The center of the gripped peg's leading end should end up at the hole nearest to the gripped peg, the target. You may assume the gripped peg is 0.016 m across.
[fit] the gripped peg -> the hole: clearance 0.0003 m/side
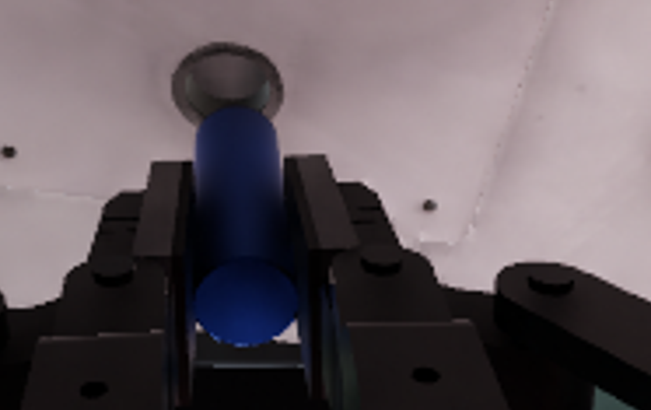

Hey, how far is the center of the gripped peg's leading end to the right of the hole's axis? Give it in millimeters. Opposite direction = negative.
2.6

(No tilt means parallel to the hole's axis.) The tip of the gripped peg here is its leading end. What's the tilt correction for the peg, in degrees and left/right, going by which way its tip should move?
4° right

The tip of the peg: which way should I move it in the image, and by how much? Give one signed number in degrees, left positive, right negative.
-4°

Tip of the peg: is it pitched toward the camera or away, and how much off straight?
Away, 10°

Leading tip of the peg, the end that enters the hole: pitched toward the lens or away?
Away

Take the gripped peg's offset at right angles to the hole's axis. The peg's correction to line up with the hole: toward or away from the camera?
Toward

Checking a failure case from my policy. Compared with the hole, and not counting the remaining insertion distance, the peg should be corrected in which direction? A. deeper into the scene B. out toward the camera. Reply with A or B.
B

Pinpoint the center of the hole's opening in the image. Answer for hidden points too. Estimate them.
[227, 90]

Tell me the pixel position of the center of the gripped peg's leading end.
[236, 141]

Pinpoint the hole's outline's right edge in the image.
[270, 93]

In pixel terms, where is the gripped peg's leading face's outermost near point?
[239, 104]

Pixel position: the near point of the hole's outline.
[230, 53]

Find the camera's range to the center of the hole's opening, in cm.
18.8 cm

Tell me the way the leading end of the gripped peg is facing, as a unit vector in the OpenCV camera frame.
[-0.02, -0.42, 0.91]

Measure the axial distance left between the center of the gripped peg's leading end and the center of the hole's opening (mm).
10.7 mm

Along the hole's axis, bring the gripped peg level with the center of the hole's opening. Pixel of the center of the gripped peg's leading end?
[238, 109]
